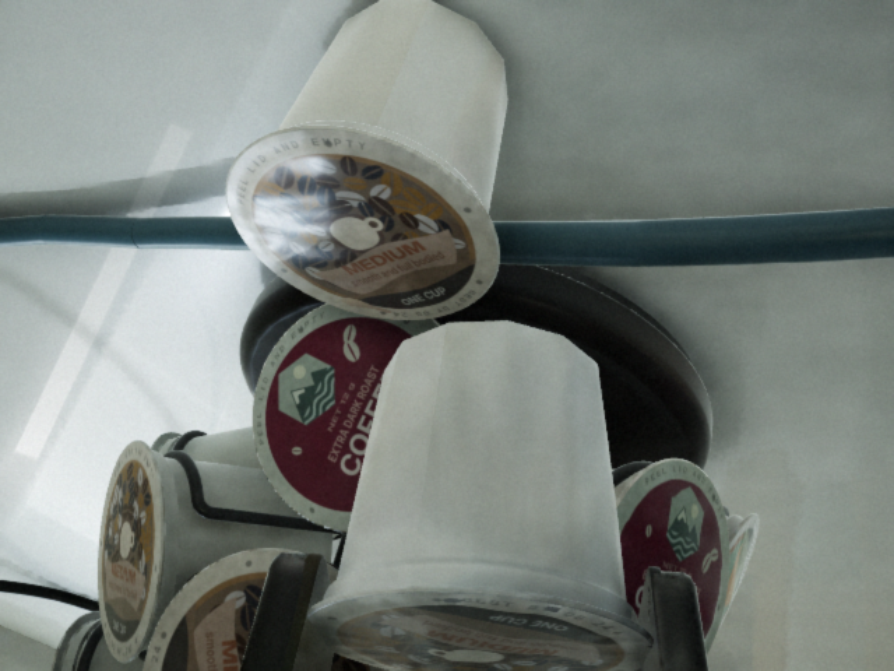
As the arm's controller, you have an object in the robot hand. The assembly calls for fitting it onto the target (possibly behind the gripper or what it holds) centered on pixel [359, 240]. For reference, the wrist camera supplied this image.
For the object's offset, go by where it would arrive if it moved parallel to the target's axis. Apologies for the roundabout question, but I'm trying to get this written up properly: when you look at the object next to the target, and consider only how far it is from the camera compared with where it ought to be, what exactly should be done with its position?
Move it closer to the camera
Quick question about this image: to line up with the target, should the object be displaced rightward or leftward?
It should be displaced leftward.
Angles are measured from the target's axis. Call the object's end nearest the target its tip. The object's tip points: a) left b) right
a
